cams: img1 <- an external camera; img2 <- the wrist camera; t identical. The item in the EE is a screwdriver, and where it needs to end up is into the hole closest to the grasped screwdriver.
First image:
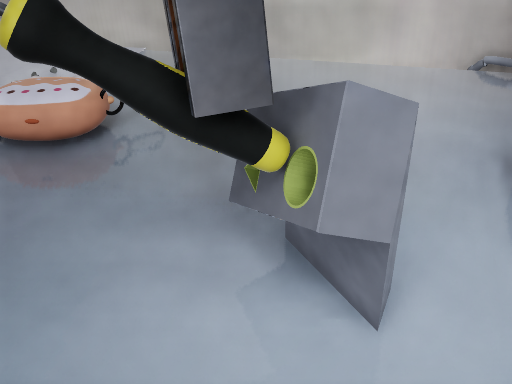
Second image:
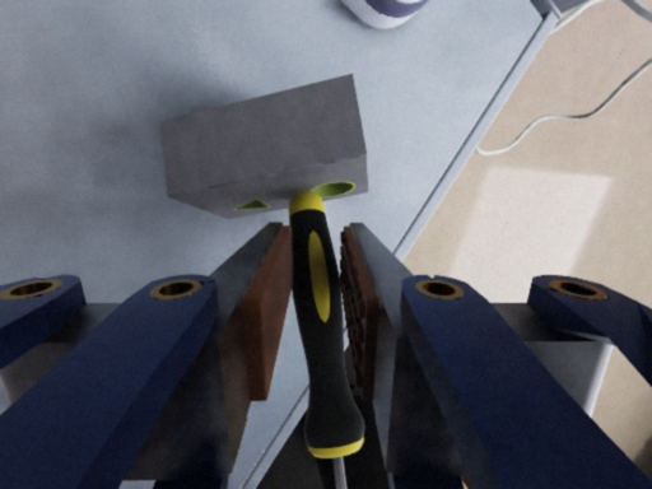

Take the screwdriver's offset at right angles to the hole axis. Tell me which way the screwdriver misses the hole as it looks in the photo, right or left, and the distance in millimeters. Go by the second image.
Left, 11 millimeters
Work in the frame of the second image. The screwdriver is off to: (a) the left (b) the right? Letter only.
a
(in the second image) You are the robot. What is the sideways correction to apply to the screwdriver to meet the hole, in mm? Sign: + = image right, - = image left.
+11 mm
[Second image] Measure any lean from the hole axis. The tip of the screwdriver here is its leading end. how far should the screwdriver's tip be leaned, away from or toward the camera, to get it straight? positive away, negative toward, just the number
-13.6°
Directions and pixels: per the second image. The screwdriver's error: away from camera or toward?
Toward the camera.
